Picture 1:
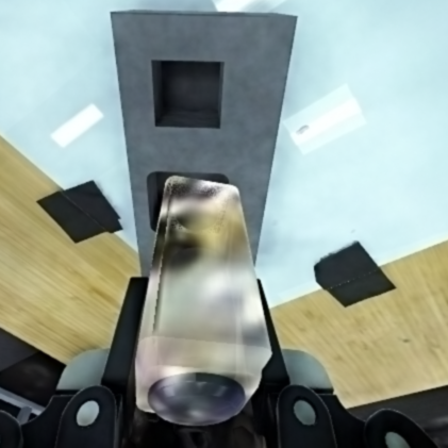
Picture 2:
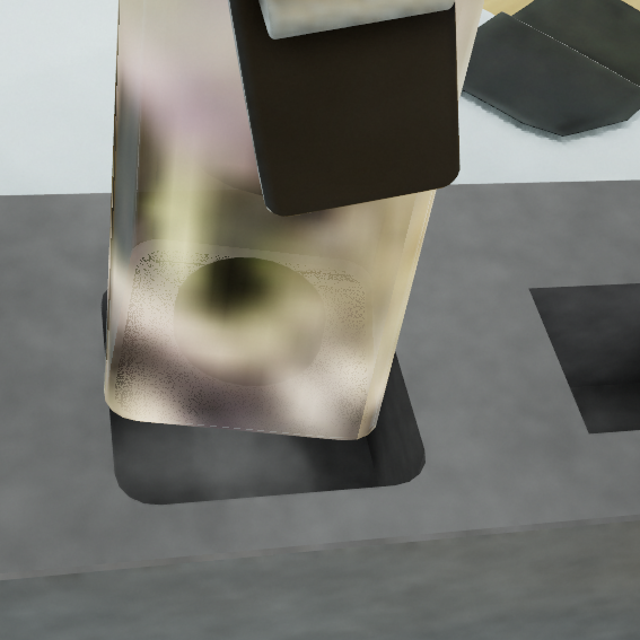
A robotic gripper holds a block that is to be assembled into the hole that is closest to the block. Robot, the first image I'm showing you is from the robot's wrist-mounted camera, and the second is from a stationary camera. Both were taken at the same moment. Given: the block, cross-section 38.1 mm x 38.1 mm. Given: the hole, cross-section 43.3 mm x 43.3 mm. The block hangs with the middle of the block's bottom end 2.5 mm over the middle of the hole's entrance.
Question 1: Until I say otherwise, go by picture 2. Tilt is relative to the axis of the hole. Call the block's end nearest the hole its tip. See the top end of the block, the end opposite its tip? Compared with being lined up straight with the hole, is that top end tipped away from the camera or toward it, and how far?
Away from the camera, 2 degrees.

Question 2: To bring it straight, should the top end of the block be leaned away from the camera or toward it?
Lean it 2 degrees toward the camera.

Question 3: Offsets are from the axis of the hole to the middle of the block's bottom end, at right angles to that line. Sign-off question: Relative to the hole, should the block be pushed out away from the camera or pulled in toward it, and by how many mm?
In toward the camera, 4.9 mm

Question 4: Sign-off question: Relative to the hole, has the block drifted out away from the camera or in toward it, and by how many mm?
Out away from the camera, 4.9 mm

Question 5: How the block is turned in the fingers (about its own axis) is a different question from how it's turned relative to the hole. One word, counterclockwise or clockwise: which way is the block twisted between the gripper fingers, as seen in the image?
clockwise

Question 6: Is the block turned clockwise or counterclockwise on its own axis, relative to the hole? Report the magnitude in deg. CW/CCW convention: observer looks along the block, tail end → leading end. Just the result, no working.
11° clockwise

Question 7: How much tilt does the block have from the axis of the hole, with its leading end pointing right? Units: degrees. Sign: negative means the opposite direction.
-1
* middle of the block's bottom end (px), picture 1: x=196, y=207
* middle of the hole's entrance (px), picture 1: x=187, y=205
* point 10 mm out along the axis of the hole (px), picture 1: x=186, y=218
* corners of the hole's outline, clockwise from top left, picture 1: x=145, y=171, x=229, y=173, x=224, y=235, x=150, y=232
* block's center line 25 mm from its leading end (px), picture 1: x=196, y=245
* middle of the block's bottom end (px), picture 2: x=247, y=337
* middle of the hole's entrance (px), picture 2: x=257, y=375
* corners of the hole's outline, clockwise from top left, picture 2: x=98, y=278, x=370, y=267, x=434, y=482, x=117, y=508
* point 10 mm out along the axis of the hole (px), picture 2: x=263, y=327
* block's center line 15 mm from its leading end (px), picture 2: x=257, y=262
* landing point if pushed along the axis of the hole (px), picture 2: x=245, y=349
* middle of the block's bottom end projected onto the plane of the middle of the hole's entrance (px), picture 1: x=197, y=204
